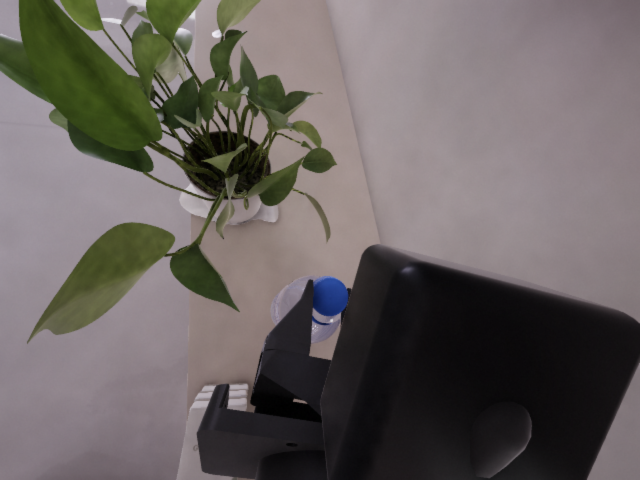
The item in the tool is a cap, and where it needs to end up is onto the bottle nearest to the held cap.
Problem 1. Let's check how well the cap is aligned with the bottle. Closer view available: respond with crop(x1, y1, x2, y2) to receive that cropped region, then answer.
crop(270, 230, 370, 330)
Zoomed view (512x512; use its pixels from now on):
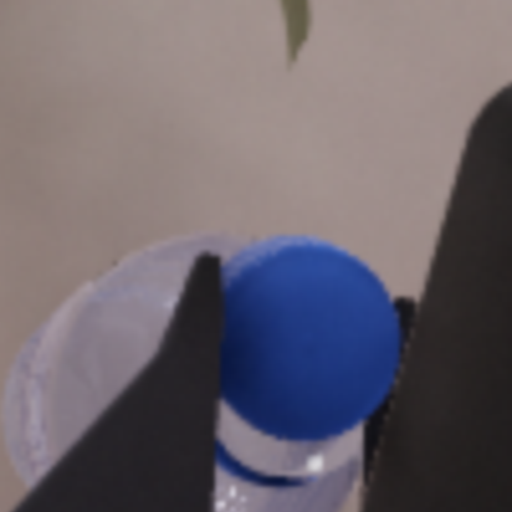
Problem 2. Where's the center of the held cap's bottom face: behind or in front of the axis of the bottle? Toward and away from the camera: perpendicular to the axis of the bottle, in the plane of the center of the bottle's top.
In front
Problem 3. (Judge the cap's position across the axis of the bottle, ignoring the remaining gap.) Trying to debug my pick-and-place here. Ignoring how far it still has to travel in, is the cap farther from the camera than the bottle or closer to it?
Closer
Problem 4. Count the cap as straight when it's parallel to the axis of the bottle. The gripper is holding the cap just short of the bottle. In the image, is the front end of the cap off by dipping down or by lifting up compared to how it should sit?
up
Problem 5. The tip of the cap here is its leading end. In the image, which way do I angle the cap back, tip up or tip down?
Tip down
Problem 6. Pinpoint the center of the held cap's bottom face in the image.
(291, 331)
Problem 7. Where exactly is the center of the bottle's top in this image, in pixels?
(301, 392)
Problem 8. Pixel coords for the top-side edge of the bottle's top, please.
(289, 310)
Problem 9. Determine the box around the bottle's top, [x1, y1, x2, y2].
[225, 311, 375, 477]
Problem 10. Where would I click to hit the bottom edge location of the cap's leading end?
(302, 428)
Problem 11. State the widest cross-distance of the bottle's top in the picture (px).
169 px
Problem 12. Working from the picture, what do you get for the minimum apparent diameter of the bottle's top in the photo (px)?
150 px
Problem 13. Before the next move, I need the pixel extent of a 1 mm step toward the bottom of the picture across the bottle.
6.6
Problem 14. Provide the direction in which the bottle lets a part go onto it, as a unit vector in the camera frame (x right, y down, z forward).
[-0.29, 0.30, 0.91]
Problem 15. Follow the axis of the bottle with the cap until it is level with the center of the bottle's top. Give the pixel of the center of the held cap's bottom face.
(277, 334)
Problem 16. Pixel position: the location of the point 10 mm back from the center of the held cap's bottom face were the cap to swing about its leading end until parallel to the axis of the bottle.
(313, 326)
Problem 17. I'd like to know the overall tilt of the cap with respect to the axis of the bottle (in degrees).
14°
